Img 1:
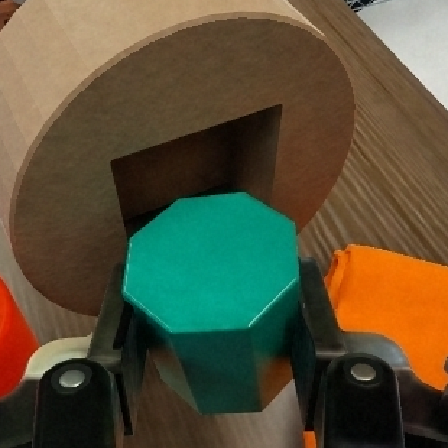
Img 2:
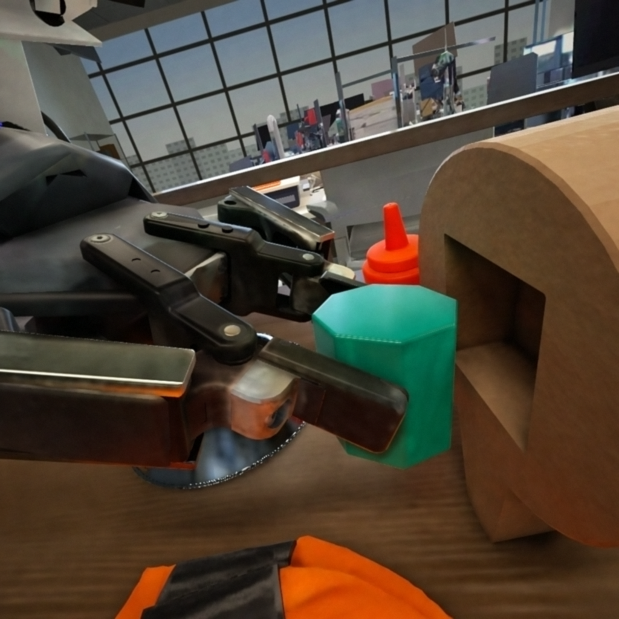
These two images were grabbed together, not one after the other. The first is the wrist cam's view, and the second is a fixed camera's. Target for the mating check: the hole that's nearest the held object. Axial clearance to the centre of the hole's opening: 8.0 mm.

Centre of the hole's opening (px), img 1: (203, 201)
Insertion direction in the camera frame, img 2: [0.97, -0.24, -0.05]
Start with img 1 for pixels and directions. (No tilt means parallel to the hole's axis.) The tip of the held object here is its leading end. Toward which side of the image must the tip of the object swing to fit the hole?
Left
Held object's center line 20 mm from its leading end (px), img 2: (382, 367)
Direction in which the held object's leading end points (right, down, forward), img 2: [0.91, 0.05, -0.41]
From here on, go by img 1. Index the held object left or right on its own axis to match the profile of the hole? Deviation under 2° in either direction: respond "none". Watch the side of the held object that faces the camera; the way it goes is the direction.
Right
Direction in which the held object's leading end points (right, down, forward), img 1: [-0.04, -0.81, 0.58]
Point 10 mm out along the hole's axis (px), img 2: (443, 342)
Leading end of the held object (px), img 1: (221, 250)
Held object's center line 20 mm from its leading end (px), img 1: (223, 312)
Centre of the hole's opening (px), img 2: (481, 334)
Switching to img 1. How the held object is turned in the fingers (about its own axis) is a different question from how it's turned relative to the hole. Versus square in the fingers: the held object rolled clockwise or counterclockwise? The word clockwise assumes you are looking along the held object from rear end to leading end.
Counterclockwise
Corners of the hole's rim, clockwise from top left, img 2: (443, 232), (546, 294), (526, 456), (448, 353)
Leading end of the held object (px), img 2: (454, 375)
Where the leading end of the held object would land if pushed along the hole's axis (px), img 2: (482, 369)
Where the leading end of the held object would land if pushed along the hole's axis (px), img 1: (207, 229)
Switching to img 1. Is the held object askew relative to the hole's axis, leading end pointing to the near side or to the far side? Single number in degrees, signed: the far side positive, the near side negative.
+13
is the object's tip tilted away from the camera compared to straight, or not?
yes
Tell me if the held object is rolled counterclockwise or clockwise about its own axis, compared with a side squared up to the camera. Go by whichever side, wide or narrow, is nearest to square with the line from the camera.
Counterclockwise
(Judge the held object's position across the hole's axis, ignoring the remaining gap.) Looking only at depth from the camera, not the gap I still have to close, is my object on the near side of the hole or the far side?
It's on the far side.
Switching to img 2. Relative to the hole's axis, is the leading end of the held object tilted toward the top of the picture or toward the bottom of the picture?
Down
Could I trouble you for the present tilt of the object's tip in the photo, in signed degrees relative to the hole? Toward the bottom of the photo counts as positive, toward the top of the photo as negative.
+20°
